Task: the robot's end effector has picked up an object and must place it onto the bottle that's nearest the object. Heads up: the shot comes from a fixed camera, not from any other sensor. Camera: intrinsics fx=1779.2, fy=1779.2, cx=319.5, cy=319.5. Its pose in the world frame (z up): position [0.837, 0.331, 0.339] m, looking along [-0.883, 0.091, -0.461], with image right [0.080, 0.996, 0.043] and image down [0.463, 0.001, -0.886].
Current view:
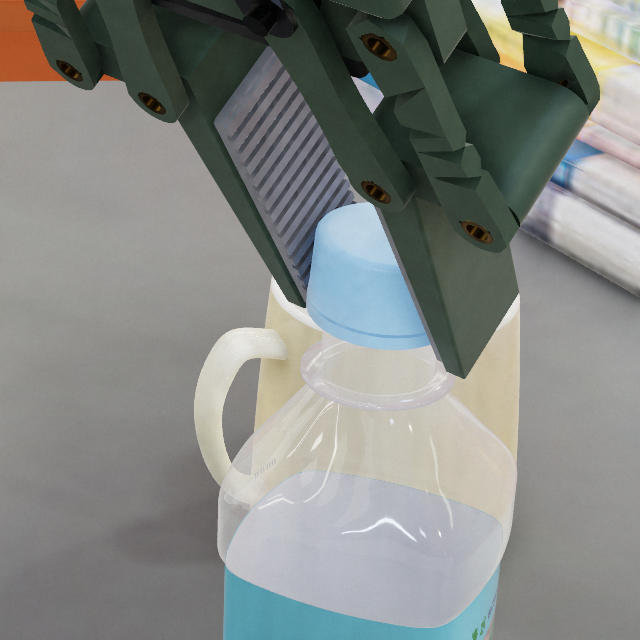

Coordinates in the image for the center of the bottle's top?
[378, 366]
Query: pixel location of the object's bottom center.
[379, 312]
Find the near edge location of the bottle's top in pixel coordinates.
[375, 405]
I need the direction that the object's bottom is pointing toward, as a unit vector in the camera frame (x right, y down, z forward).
[-0.10, 0.86, 0.49]
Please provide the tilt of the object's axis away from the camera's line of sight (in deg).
60.8°
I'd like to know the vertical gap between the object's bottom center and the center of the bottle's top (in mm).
13.9 mm
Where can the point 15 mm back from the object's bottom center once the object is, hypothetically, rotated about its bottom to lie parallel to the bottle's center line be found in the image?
[384, 248]
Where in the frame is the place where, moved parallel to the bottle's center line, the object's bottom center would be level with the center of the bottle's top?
[376, 370]
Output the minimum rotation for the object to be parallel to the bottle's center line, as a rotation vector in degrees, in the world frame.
[3, -3, 0]
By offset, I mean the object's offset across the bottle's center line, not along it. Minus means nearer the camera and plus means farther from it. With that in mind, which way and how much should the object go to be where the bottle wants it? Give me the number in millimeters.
+1.9 mm
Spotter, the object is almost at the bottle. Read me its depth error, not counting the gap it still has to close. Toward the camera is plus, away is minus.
+1.9 mm
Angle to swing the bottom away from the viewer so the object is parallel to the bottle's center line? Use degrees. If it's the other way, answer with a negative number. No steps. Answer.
-2.1
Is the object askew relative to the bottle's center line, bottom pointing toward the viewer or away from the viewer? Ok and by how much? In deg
away, 2.1°
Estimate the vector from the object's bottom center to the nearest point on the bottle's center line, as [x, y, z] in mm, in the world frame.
[-1.8, 0.7, 0.0]
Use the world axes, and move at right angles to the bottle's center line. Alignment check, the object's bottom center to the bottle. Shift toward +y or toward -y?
+y
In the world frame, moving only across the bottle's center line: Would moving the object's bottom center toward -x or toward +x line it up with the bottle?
-x
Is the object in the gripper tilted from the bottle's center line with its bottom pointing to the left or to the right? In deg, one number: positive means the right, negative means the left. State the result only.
-3.6
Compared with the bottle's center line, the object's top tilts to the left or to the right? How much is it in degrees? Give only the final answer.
right, 3.6°
